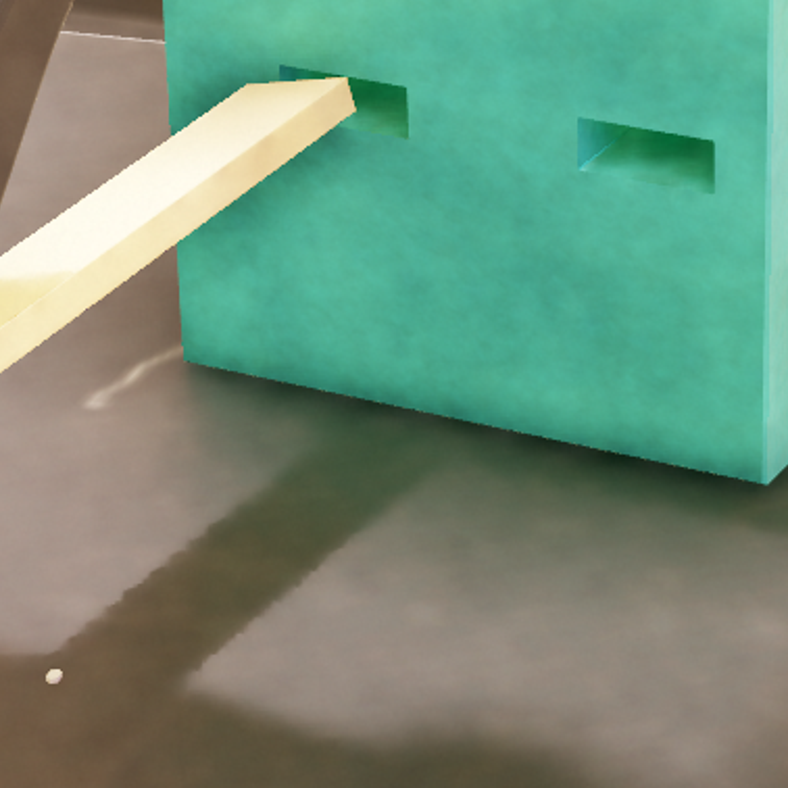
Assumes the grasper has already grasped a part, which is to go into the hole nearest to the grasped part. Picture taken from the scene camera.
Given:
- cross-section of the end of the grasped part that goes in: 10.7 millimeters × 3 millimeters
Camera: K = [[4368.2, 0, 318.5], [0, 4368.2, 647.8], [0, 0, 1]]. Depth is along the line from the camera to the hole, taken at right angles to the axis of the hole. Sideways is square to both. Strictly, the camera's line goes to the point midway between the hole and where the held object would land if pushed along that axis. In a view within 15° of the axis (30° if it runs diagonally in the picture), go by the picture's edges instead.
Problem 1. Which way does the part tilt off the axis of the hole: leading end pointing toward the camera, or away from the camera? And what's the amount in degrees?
1 deg toward
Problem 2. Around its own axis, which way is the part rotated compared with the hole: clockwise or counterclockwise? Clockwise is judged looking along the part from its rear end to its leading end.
counterclockwise
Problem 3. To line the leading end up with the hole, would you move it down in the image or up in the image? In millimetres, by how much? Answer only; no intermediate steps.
2 mm down
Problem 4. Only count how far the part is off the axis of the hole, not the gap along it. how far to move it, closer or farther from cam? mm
closer, 1 mm
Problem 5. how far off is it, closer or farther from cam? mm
farther, 1 mm
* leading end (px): (303, 96)
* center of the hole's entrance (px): (343, 101)
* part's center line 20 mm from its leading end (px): (178, 184)
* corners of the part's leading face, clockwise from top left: (247, 84), (350, 74), (359, 107), (256, 117)
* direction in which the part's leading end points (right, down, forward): [0.50, -0.45, 0.74]
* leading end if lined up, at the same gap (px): (329, 111)
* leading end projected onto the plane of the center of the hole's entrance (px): (317, 86)
